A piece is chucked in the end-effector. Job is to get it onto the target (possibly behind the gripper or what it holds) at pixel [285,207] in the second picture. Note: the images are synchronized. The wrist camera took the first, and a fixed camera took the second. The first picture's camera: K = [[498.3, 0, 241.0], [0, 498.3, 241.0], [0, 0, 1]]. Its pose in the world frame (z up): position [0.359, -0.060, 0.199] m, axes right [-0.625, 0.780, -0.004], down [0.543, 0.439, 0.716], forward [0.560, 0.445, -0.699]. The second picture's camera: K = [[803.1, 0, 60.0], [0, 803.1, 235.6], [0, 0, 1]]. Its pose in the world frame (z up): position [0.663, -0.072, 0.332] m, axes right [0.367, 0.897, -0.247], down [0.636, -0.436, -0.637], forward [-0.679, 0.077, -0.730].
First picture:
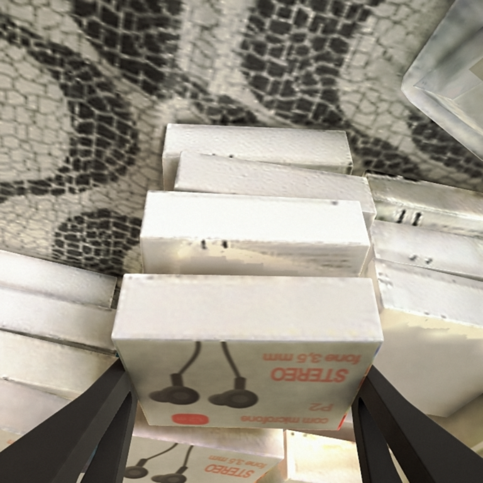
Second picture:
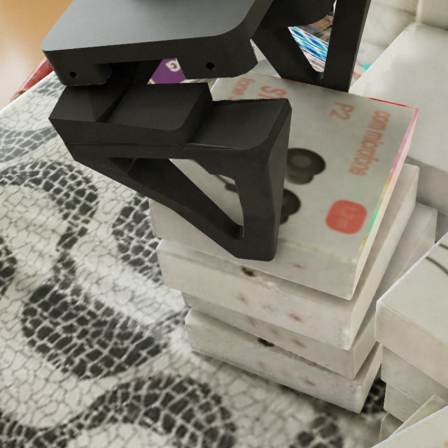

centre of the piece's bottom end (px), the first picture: (245, 332)
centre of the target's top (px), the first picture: (247, 313)
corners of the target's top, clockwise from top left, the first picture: (138, 236), (370, 247), (326, 369), (153, 363)
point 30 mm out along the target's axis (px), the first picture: (247, 387)
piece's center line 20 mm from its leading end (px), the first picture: (244, 386)
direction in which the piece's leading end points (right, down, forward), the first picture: [0.02, -0.78, 0.62]
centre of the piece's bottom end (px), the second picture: (281, 192)
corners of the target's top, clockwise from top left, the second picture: (235, 125), (418, 165), (349, 311), (155, 249)
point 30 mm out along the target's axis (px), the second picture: (282, 152)
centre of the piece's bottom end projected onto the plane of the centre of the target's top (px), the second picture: (282, 208)
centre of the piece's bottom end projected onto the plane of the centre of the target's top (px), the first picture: (245, 311)

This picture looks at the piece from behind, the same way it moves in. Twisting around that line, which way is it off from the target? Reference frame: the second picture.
Counterclockwise.

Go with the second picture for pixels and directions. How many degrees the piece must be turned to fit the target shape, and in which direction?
3° clockwise

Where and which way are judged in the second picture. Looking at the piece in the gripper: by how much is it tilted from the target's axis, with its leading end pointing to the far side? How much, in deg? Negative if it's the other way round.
3

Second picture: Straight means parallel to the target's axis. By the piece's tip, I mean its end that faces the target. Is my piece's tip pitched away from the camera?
Yes.

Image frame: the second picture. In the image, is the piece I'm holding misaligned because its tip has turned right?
No

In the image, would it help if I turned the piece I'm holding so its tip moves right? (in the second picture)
Yes

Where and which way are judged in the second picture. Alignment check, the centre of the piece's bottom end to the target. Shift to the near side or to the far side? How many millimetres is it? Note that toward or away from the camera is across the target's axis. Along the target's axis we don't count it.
far side, 0.2 mm
